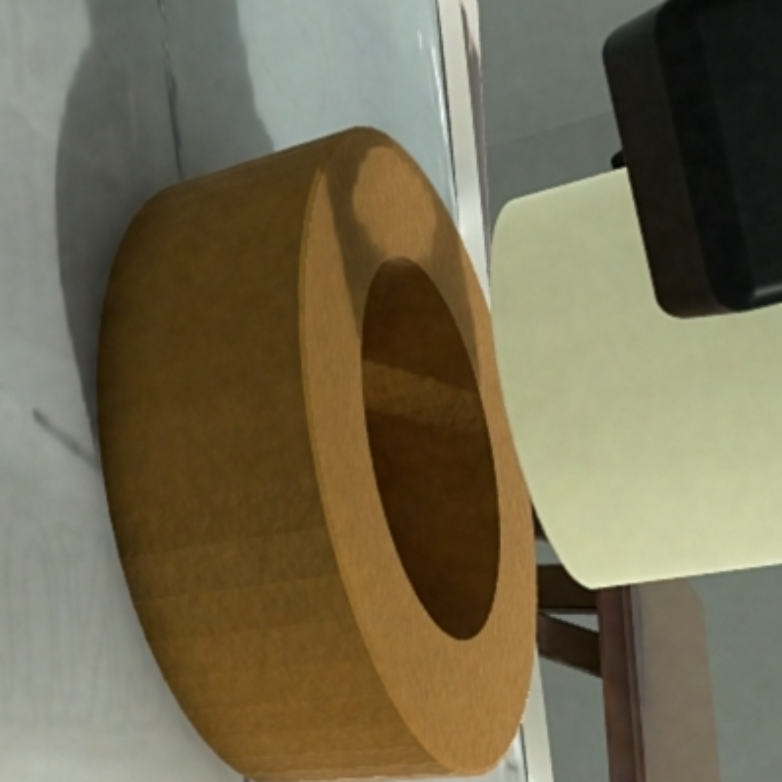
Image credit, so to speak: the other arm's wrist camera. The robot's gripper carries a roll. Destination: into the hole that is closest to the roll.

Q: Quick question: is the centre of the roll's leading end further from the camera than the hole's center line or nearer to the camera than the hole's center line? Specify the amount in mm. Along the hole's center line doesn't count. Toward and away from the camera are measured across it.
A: Further, 5.6 mm

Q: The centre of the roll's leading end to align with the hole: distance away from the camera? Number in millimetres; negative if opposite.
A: -5.6

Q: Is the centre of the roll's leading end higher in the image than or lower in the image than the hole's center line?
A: Higher

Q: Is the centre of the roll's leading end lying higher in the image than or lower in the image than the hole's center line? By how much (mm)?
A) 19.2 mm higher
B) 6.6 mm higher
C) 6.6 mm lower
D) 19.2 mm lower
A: B

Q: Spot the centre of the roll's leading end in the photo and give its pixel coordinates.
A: (556, 393)

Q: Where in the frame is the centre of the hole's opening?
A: (436, 446)

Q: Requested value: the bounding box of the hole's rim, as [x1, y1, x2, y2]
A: [361, 257, 500, 640]

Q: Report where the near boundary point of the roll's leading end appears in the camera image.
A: (502, 401)

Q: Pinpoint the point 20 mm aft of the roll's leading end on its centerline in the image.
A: (660, 371)

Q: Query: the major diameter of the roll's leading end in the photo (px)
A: 395 px

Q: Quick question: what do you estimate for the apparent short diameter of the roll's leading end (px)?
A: 98 px

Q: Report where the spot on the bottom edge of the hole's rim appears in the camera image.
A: (472, 638)

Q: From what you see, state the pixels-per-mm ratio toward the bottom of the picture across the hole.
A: 4.5

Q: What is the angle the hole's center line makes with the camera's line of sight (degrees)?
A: 73.6 degrees

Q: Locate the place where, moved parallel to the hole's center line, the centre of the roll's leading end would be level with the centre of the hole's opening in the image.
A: (438, 416)

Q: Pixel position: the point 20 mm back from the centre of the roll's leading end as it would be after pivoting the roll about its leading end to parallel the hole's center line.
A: (660, 373)
